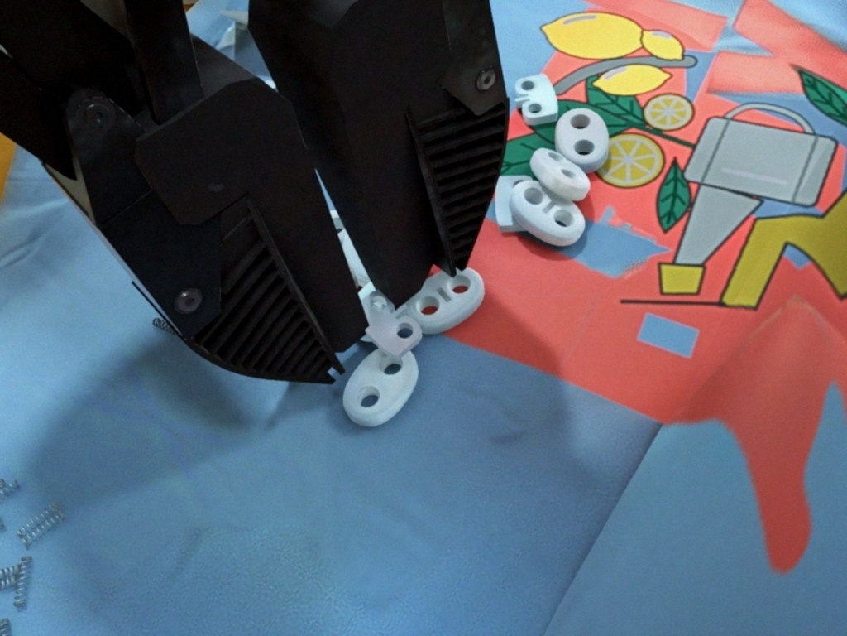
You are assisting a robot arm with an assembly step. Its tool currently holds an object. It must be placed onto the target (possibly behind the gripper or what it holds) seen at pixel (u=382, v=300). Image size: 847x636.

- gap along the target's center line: 2.7 mm
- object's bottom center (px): (388, 325)
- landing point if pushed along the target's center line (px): (390, 330)

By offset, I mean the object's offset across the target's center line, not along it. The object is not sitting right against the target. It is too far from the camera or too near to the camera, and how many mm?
Too near to the camera, by 9.7 mm.
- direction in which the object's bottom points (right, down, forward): [0.03, 0.43, 0.90]

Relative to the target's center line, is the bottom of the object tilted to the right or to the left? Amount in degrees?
4° left

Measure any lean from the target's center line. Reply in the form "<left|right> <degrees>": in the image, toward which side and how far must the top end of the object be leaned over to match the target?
left 4

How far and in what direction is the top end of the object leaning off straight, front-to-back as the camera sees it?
7° toward the camera
